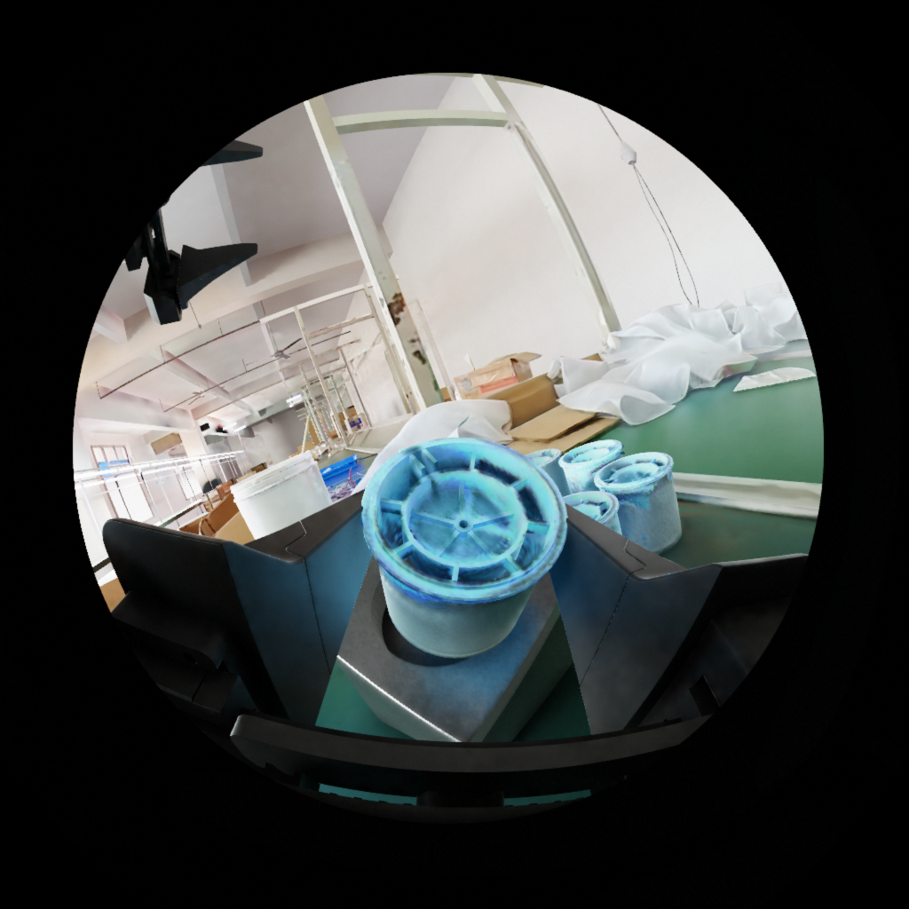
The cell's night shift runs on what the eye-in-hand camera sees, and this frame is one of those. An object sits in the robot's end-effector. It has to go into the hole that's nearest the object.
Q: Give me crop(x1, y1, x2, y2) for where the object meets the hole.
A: crop(320, 450, 600, 730)
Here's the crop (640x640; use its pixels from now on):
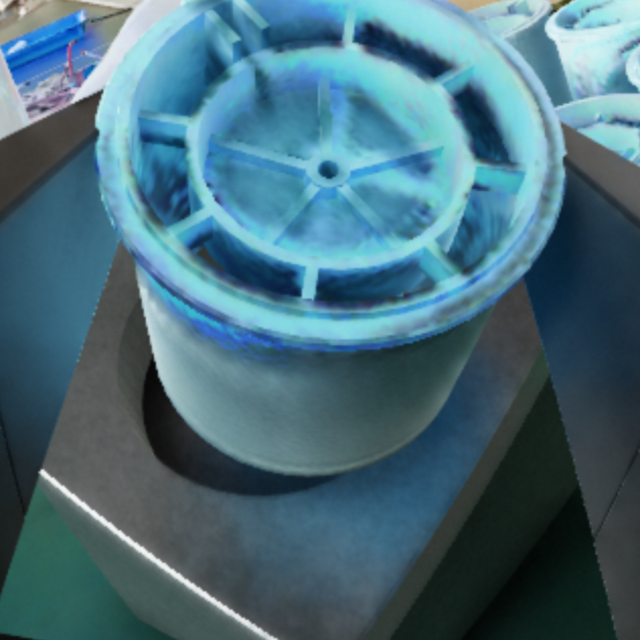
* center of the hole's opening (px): (266, 349)
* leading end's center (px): (307, 331)
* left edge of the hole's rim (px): (118, 390)
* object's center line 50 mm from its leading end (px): (331, 144)
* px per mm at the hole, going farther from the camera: 5.0
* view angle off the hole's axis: 29°
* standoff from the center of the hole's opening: 6 mm
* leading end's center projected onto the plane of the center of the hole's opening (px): (311, 347)
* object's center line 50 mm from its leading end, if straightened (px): (255, 133)
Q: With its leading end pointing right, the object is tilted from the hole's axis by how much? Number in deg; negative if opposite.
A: -9
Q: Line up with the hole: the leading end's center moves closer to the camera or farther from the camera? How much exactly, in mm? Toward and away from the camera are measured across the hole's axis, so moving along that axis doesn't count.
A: farther, 2 mm
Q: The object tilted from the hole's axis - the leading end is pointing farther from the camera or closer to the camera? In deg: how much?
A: farther, 5°
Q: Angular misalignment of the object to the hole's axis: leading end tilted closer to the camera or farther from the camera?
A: farther
